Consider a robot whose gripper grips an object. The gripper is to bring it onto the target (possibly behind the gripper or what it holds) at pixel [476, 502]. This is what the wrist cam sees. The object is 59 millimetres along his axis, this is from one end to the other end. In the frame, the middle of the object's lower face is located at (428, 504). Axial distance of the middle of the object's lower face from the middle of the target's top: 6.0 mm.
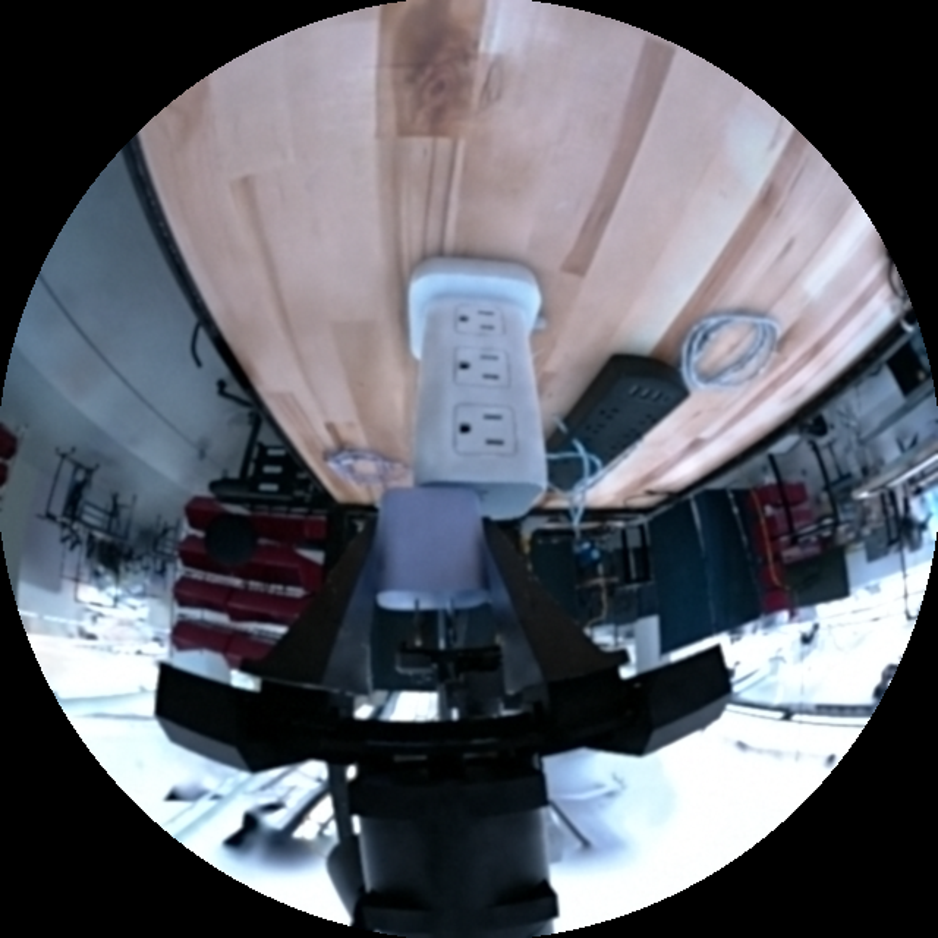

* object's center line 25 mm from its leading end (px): (431, 557)
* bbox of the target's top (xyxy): [410, 478, 555, 519]
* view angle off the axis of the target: 72 degrees
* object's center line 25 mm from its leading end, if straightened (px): (427, 561)
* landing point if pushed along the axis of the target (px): (429, 491)
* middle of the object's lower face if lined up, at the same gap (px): (476, 514)
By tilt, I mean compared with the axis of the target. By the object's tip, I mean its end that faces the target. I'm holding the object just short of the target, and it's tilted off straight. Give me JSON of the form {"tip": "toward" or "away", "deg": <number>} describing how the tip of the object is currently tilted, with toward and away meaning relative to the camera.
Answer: {"tip": "away", "deg": 14}
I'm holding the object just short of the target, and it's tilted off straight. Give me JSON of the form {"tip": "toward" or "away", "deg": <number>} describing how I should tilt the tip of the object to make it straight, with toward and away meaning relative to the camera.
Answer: {"tip": "toward", "deg": 14}
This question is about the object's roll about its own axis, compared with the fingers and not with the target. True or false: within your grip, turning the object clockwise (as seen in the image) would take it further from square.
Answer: True
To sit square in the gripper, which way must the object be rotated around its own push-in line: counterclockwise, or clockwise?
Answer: It must be rotated counterclockwise, by 7 degrees.
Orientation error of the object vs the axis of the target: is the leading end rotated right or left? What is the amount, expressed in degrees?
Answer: 4 degrees left
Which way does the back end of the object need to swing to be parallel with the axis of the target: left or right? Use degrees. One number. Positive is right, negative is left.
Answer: -4
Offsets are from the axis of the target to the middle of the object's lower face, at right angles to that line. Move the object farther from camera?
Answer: Yes
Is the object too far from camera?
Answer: No
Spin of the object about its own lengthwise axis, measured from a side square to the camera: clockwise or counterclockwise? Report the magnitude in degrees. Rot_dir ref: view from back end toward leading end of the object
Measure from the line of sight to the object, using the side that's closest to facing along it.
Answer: 6 degrees clockwise
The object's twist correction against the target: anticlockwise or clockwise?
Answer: The twist correction is anticlockwise.
